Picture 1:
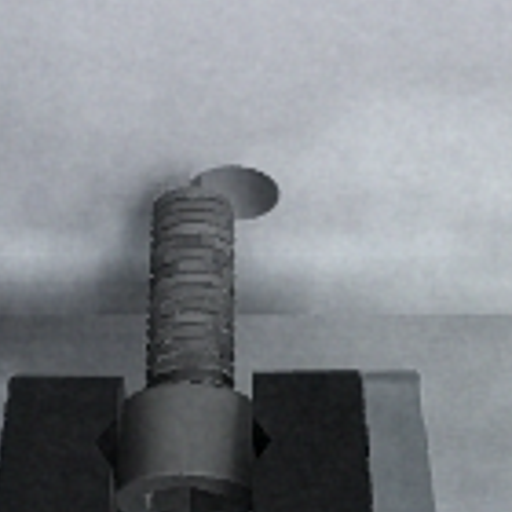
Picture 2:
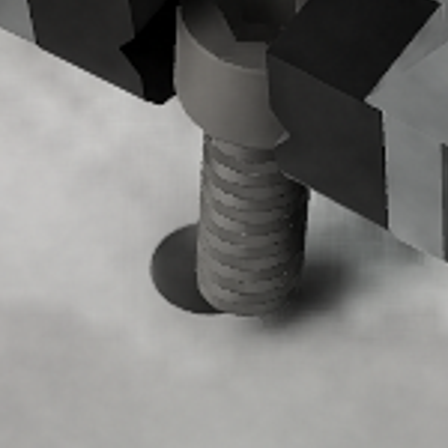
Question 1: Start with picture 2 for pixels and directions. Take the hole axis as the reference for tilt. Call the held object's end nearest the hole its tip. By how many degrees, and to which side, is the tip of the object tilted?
3° to the left

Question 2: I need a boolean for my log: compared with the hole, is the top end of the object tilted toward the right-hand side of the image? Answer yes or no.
yes

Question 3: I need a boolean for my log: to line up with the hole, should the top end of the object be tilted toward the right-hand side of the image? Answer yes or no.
no

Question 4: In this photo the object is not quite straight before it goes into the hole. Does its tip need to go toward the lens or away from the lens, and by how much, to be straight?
Away from the lens, 5°

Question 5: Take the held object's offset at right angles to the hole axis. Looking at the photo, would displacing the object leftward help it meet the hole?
Yes

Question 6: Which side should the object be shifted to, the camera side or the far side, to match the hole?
The far side, 3 mm.

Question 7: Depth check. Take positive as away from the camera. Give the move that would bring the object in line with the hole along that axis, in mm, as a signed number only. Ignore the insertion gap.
+3

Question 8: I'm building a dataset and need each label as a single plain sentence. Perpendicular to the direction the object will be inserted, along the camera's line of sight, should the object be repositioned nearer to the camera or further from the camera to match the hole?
It should be repositioned further from the camera.
